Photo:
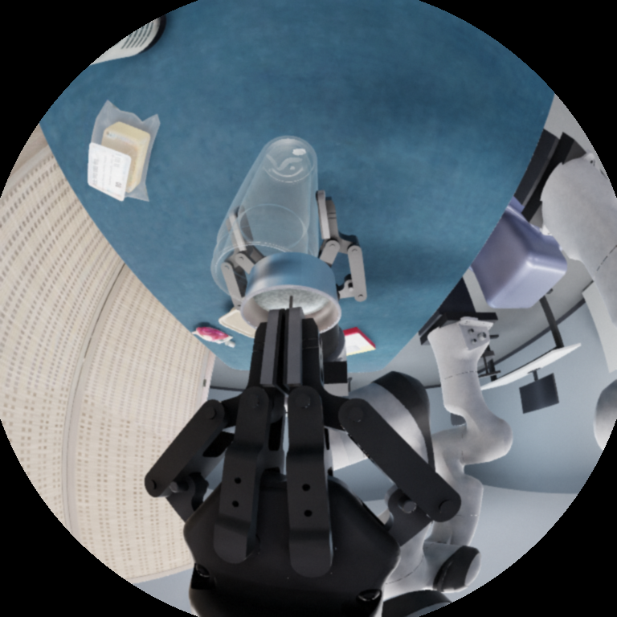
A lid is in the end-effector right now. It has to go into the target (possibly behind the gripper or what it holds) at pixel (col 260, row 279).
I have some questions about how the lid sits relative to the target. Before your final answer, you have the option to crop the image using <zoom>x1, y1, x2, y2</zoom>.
<zoom>150, 80, 430, 360</zoom>
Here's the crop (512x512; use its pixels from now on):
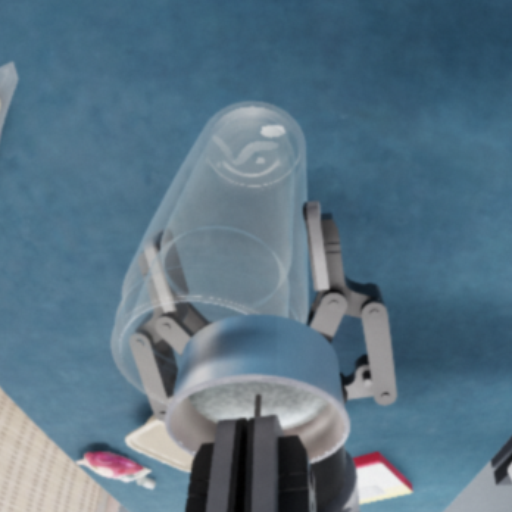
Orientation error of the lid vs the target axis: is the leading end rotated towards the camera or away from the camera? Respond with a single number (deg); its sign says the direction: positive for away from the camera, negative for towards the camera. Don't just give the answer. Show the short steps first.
If it were straight, the lid would be seen about 53° from end-on
It's seen about 52° from end-on
Its back end leans 53 - 52 = 1° towards the camera, so its leading end points away from the camera
Final answer: 1
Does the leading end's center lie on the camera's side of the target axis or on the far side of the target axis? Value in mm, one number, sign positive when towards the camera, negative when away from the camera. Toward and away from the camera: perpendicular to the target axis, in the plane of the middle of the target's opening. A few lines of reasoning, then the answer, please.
Leading end at (259, 370), target at (202, 364)
Gap along the axis ≈ 4.9 mm
Pushed straight in, it lands at (260, 357)
Its miss has a component of 13.9 px towards the camera
Scale that way ≈ 1.96 px/mm
Offset = 13.9 / 1.96 = 7.1 mm
Final answer: 7.1
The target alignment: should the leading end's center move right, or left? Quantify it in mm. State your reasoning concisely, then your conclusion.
Leading end at (259, 370), target at (202, 364)
Gap along the axis ≈ 4.9 mm
Pushed straight in, it lands at (260, 357)
Its miss has a component of 56.5 px right
Scale that way ≈ 3.18 px/mm
Offset = 56.5 / 3.18 = 17.8 mm
Final answer: Left, 17.8 mm
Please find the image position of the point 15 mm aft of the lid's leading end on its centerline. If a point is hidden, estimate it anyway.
(257, 412)
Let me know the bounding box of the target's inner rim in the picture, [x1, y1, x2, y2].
[120, 304, 287, 408]
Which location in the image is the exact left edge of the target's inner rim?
(121, 354)
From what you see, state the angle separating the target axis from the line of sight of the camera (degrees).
53°
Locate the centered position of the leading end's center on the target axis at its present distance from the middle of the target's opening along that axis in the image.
(200, 376)
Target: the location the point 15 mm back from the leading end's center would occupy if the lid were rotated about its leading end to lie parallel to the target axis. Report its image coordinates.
(256, 412)
